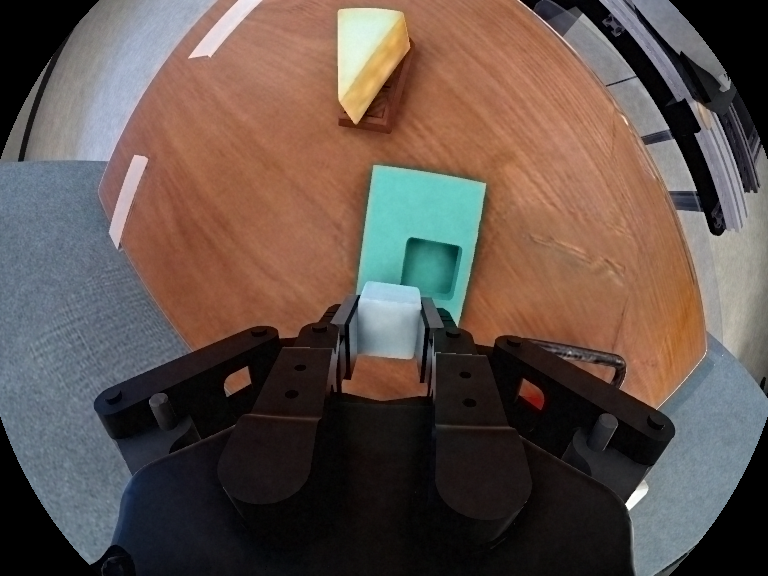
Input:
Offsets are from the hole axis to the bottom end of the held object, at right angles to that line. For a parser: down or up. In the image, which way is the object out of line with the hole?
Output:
down
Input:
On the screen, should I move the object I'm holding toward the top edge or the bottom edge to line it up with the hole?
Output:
top
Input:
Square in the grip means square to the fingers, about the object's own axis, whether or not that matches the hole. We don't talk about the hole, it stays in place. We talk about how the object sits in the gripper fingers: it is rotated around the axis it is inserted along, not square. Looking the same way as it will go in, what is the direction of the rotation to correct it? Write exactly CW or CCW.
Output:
CCW
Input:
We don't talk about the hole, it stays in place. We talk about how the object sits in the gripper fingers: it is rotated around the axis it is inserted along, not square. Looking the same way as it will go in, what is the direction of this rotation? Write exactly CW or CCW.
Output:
CW
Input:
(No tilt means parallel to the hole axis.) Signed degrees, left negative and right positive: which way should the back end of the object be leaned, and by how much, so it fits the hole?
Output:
-5°
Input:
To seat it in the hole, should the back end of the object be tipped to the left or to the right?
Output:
left
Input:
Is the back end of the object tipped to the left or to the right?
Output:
right
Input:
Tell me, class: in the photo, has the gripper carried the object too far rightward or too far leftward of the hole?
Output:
It has carried it too far leftward.
